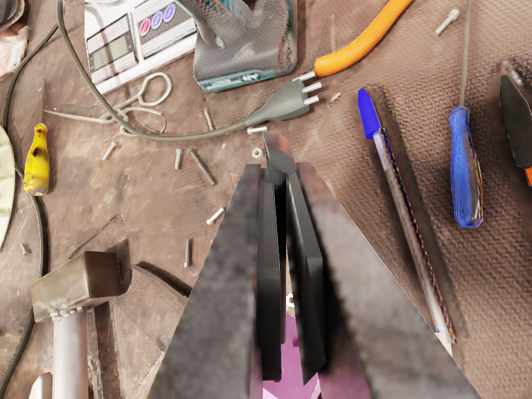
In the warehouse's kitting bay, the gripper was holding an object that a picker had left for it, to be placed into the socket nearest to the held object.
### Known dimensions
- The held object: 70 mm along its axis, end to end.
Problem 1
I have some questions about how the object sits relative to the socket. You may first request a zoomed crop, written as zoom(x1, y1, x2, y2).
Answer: zoom(210, 239, 370, 399)
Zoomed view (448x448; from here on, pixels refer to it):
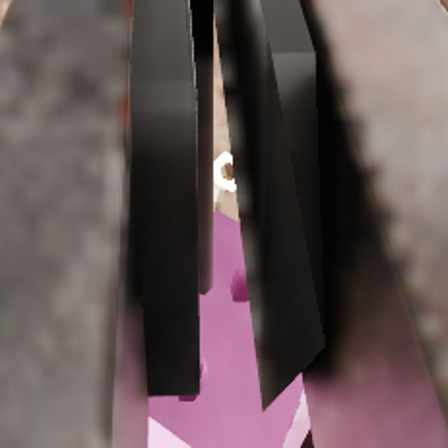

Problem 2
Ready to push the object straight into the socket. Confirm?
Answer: No. Swing the object's tail end 10° right, pivoting on its leading end. Then guide it straight in.
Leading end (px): x=207, y=289
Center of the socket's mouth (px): x=191, y=378
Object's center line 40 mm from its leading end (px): x=193, y=11
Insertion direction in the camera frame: [-0.11, 0.87, 0.49]
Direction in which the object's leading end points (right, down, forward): [0.06, 0.88, 0.47]

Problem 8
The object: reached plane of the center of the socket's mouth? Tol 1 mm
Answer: No
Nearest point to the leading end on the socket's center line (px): x=210, y=294
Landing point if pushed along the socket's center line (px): x=188, y=373
